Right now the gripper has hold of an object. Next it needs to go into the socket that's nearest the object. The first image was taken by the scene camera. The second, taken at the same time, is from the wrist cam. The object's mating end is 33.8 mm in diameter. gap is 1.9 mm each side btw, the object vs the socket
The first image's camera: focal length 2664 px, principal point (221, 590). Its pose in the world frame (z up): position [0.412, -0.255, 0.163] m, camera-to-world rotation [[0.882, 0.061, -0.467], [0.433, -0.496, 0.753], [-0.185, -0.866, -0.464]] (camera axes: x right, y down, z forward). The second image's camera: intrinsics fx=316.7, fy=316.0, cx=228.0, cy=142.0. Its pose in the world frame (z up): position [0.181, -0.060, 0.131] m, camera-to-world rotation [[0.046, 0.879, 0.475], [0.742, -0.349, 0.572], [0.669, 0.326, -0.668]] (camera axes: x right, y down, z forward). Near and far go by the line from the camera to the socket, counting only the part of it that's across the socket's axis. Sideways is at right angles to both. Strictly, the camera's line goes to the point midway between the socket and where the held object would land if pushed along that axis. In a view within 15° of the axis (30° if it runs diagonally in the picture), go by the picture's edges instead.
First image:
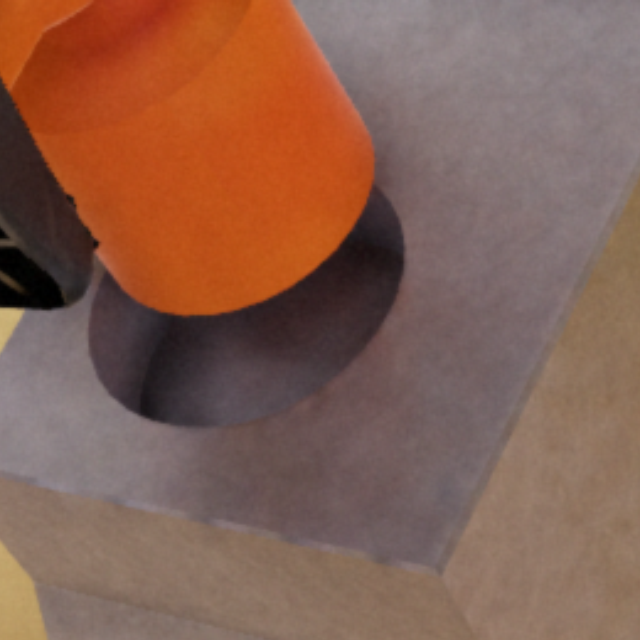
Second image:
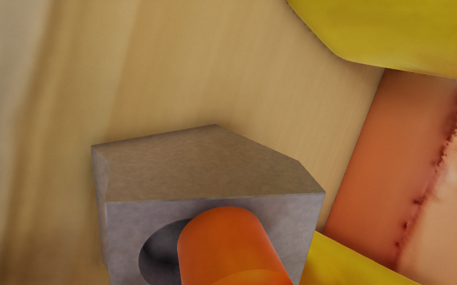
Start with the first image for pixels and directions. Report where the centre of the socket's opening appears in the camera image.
(243, 289)
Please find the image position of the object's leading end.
(236, 197)
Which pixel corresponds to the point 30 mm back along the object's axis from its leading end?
(126, 14)
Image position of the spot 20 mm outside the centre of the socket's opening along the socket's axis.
(170, 172)
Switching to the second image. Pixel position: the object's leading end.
(221, 241)
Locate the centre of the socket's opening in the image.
(188, 257)
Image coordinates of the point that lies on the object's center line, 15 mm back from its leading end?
(230, 273)
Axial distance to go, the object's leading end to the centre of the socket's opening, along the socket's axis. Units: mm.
0.3 mm
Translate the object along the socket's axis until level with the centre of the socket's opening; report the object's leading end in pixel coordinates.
(221, 241)
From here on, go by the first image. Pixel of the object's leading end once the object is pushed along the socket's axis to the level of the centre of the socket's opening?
(237, 199)
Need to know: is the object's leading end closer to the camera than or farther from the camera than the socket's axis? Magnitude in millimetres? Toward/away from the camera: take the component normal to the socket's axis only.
Farther, 12.9 mm
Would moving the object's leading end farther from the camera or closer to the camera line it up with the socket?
Closer
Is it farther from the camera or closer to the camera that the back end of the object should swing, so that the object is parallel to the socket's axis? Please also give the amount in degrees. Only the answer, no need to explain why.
0 deg
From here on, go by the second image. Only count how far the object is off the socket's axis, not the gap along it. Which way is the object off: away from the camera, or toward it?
toward
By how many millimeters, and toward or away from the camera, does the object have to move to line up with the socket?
3.9 mm away from the camera.
